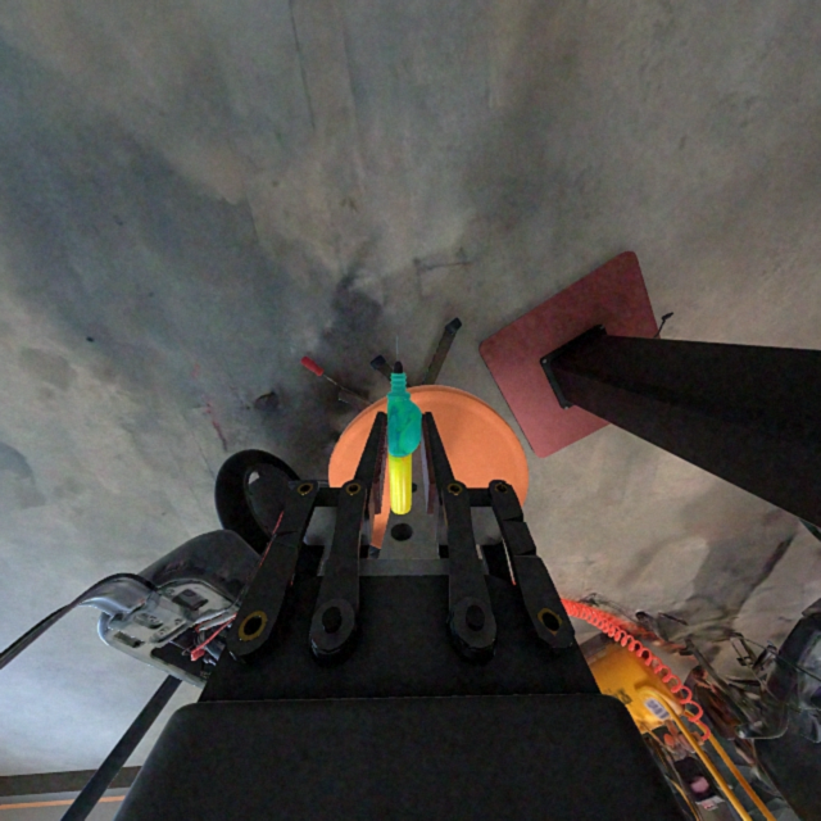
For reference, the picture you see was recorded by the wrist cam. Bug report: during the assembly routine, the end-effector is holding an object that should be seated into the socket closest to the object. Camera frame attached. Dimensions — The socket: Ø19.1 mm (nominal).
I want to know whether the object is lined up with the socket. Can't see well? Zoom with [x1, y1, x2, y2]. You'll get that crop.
[320, 400, 510, 590]
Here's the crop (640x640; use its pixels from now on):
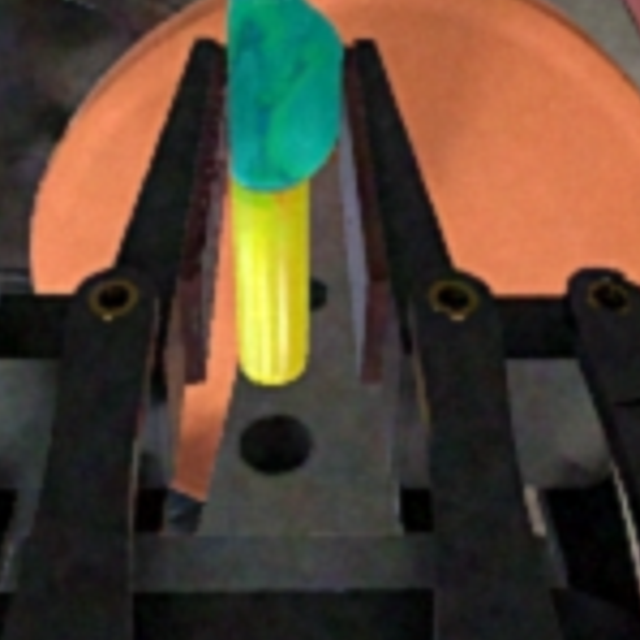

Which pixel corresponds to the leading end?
x=273, y=371

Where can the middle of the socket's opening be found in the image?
x=275, y=443

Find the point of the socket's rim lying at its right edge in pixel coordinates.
x=312, y=441

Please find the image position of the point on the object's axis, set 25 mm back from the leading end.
x=271, y=275

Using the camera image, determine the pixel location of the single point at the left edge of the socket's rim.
x=239, y=446

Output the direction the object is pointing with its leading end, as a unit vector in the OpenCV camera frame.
[0.01, 0.96, 0.27]

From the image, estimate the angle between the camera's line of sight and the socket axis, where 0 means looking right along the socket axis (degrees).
44

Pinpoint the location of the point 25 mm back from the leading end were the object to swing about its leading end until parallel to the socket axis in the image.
x=270, y=280

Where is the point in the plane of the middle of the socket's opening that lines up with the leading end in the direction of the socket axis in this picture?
x=278, y=484

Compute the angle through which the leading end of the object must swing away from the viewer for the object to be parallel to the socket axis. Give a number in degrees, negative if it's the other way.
4

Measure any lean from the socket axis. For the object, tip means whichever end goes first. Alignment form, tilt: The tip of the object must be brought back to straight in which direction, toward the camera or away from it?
The tip must be brought back 4° away from the camera.

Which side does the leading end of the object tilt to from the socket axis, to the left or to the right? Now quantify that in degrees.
1° left

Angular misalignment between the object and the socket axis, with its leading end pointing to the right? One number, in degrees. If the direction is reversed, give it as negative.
-1

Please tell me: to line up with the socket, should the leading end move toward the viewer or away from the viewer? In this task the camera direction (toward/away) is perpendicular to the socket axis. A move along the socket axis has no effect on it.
Away
